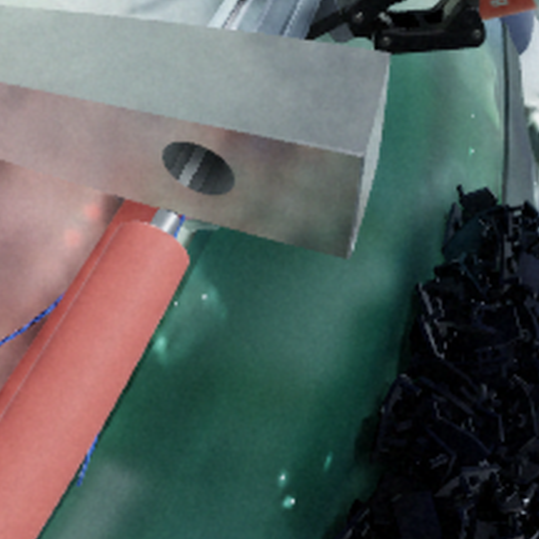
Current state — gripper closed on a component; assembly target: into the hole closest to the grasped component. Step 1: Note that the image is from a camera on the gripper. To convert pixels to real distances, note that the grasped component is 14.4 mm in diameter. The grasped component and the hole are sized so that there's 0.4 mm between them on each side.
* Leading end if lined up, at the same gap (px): (175, 209)
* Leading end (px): (169, 215)
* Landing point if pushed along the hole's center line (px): (191, 176)
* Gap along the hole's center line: 1.00 cm
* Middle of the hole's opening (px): (197, 169)
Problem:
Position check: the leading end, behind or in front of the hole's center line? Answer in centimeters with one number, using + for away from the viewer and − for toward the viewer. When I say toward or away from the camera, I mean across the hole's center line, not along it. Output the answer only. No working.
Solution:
0.32
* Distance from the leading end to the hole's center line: 0.33 cm
